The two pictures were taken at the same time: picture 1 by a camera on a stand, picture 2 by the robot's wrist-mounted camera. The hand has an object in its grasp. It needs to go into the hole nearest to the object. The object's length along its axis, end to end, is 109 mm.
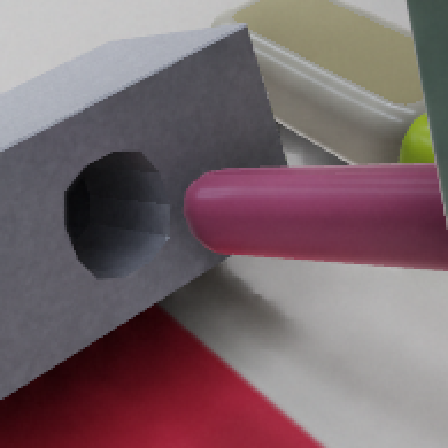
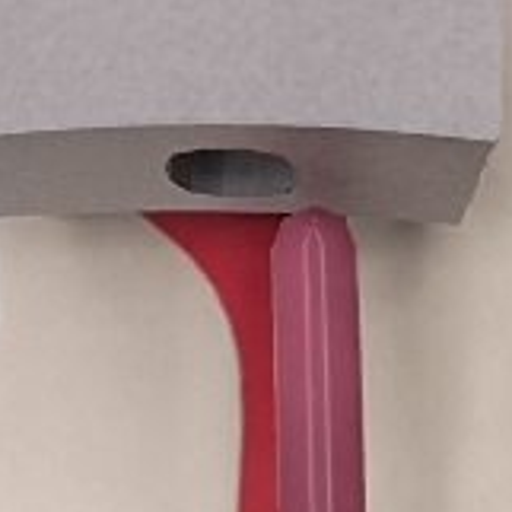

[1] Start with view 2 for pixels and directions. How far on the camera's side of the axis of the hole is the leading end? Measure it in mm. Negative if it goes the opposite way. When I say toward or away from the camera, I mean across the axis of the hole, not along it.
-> -2.7
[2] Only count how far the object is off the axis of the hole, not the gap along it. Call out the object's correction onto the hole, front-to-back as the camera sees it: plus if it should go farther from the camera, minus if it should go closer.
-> -2.7 mm
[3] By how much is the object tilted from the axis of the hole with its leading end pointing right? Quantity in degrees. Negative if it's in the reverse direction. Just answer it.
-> -5
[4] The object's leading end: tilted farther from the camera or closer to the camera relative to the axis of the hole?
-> farther
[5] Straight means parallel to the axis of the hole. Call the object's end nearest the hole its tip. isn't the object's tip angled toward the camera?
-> no
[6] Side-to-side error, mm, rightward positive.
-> 9.7 mm
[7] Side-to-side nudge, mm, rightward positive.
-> -9.7 mm
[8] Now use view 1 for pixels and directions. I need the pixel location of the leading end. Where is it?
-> (197, 209)
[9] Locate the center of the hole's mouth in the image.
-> (119, 215)
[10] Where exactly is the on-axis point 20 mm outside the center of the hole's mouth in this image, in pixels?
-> (221, 229)
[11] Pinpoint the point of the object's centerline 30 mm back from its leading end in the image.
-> (397, 214)
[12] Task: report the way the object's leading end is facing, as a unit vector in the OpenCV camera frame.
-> [-0.54, -0.07, 0.84]
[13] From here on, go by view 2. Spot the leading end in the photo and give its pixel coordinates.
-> (313, 209)
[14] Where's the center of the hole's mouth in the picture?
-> (232, 174)
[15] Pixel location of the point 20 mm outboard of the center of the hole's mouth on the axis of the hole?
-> (219, 335)
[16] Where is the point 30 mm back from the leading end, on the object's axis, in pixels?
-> (320, 454)
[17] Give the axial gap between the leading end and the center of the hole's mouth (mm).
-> 2.9 mm
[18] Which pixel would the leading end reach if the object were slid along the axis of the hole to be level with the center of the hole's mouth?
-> (314, 188)
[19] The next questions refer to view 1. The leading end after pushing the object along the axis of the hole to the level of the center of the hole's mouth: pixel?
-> (183, 208)
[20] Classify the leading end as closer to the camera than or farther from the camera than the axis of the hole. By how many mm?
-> farther, 9.9 mm
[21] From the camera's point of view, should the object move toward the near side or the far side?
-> Toward the near side.
